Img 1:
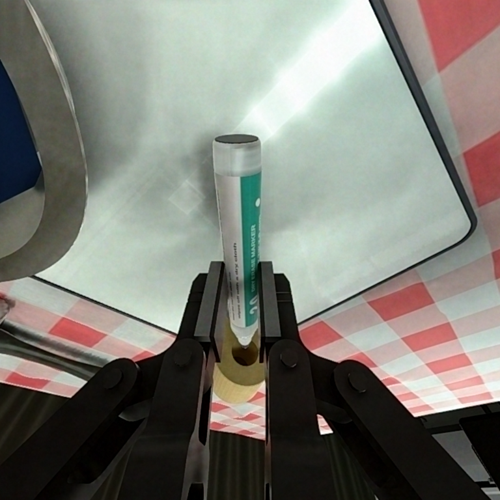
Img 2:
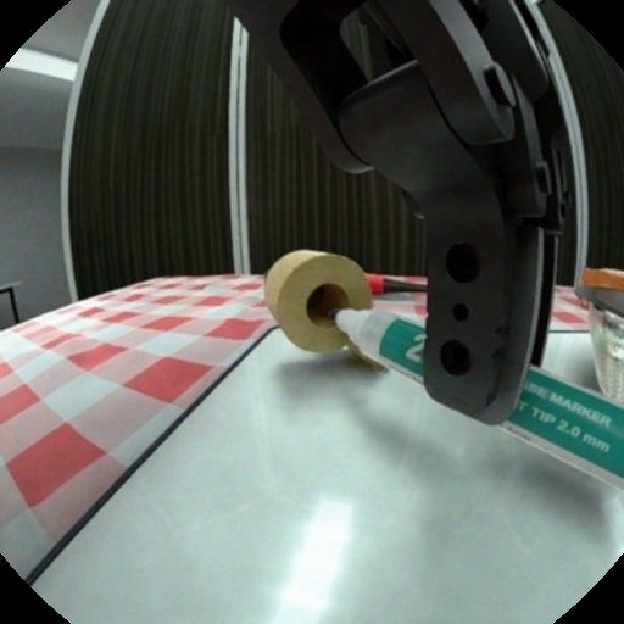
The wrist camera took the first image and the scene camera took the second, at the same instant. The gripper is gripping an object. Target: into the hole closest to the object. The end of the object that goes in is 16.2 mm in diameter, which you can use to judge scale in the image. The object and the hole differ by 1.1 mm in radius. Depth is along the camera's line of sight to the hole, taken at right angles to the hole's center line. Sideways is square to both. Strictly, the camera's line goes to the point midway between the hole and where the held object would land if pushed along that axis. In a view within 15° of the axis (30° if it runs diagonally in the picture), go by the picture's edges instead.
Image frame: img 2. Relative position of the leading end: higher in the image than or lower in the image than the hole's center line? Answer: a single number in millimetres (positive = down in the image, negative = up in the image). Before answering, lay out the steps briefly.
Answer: Leading end at (329, 312), hole at (328, 305)
Gap along the axis ≈ 0.6 mm
Pushed straight in, it lands at (328, 311)
Its miss has a component of 5.8 px down in the image
Scale that way ≈ 2.4 px/mm
Offset = 5.8 / 2.4 = 2.4 mm
Final answer: 2.4

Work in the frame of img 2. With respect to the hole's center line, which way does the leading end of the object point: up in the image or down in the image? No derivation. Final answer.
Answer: Up

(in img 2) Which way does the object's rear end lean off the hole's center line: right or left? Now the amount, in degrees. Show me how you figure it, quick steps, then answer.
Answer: Leading end at (329, 312)
50 mm back along its center line: (434, 359)
If it were straight, that would be at (403, 364)
The difference has a component of 35.9 px right
At about 2.96 px/mm, that's 35.9 / 2.96 = 12.1 mm
Its rear end leans asin(12.1 / 50) = 14° that way, so its leading end points left
Final answer: Right, 14 deg
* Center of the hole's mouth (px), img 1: (245, 351)
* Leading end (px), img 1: (245, 347)
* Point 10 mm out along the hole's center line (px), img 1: (248, 344)
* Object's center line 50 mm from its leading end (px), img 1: (243, 298)
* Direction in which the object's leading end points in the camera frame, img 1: [0.01, 0.80, 0.61]
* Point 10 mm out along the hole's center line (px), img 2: (338, 312)
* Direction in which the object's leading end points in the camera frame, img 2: [-0.53, -0.26, 0.81]
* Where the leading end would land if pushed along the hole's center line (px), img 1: (244, 347)

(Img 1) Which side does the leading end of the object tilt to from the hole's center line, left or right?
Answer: Right

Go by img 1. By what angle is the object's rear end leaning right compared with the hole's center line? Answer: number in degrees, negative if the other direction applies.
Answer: -14
